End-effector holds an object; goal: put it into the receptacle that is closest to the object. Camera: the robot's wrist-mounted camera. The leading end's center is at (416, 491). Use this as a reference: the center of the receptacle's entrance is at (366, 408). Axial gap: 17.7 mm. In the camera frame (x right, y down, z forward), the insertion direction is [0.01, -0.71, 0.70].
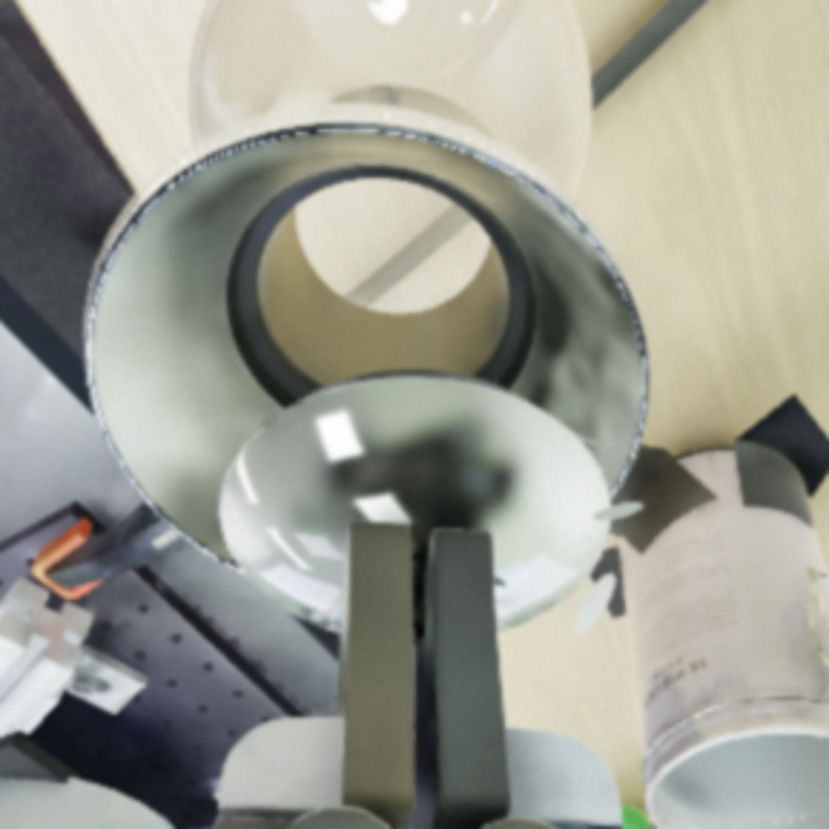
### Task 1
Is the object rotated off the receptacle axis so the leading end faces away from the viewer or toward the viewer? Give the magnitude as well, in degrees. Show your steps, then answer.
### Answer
Leading end at (416, 491)
20 mm back along its center line: (414, 607)
If it were straight, that would be at (412, 595)
The difference has a component of 12.8 px away from the viewer
At about 5.74 px/mm, that's 12.8 / 5.74 = 2.2 mm
Its rear end leans asin(2.2 / 20) = 6° that way, so its leading end points toward the viewer
=> 6 degrees toward
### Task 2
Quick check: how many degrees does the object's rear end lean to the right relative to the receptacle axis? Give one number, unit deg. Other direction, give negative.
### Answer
1
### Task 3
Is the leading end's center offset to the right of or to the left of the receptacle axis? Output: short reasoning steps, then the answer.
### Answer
Leading end at (416, 491), receptacle at (366, 408)
Gap along the axis ≈ 17.7 mm
Pushed straight in, it lands at (420, 416)
Its miss has a component of 54.4 px to the right
Scale that way ≈ 6.79 px/mm
Offset = 54.4 / 6.79 = 8.0 mm
=> Right
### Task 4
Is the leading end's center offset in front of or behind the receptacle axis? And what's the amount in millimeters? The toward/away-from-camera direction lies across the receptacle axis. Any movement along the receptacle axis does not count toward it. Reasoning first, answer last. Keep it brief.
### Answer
Leading end at (416, 491), receptacle at (366, 408)
Gap along the axis ≈ 17.7 mm
Pushed straight in, it lands at (420, 416)
Its miss has a component of 2.7 px away from the viewer
Scale that way ≈ 5.65 px/mm
Offset = 2.7 / 5.65 = 0.5 mm
=> 0.5 mm behind
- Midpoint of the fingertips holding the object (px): (414, 581)
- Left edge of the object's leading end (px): (252, 480)
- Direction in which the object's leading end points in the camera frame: [-0.01, -0.79, 0.62]
